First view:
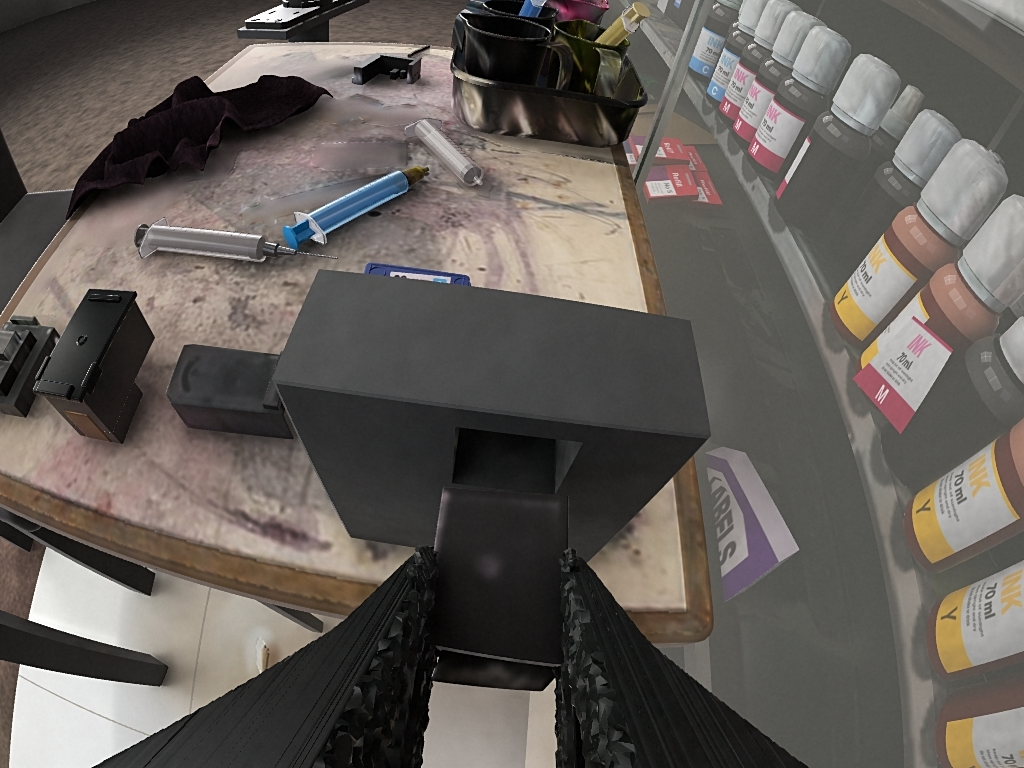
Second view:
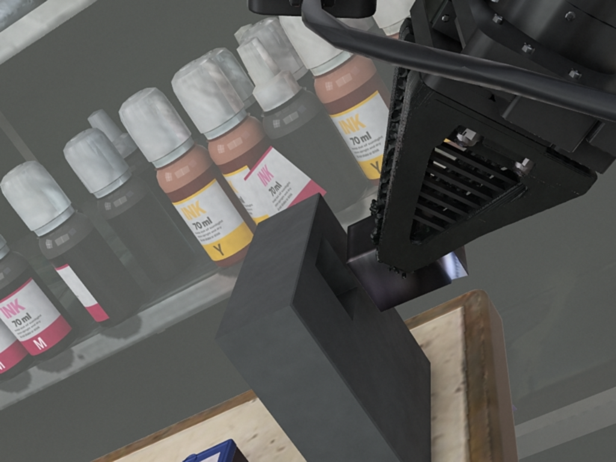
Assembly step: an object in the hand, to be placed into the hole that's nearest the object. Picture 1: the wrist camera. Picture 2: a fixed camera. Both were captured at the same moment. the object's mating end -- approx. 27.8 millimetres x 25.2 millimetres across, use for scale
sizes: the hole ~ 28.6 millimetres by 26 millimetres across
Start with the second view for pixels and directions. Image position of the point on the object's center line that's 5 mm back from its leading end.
(374, 264)

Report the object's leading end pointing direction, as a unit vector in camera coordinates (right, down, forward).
[-0.85, 0.39, 0.34]

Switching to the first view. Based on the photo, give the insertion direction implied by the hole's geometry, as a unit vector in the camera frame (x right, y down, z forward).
[0.07, -0.82, 0.57]

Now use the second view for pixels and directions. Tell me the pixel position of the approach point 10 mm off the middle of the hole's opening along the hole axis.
(358, 266)

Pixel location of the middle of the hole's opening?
(337, 276)

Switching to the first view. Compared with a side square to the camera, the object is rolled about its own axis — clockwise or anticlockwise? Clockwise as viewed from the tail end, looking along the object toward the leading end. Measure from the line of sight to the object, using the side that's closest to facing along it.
anticlockwise

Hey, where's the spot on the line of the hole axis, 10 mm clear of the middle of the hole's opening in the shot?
(507, 506)

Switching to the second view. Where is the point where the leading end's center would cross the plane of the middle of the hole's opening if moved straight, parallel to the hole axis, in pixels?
(339, 280)

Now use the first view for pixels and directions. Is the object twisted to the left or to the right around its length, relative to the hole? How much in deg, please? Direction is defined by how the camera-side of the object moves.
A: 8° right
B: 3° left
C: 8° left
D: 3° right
C

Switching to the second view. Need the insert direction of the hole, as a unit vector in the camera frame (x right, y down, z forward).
[-0.84, 0.41, 0.34]

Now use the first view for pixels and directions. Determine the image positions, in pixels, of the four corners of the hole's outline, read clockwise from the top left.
(455, 426), (583, 442), (554, 495), (451, 483)

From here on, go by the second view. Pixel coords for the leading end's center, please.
(363, 269)

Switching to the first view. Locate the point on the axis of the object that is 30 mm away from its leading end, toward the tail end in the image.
(493, 650)

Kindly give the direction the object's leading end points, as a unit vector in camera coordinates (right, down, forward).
[0.08, -0.83, 0.56]

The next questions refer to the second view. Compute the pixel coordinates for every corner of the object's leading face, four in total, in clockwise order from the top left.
(346, 226), (380, 274), (380, 313), (345, 263)

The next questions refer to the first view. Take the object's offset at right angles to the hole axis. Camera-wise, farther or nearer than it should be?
Farther

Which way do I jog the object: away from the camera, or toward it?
toward

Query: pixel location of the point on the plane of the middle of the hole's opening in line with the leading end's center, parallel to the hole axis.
(510, 469)

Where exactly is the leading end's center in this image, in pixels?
(506, 513)

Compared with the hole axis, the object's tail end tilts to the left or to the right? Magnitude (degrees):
left, 1°

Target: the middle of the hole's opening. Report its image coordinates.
(510, 465)

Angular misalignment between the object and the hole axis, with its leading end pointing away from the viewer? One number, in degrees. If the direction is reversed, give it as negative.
-1
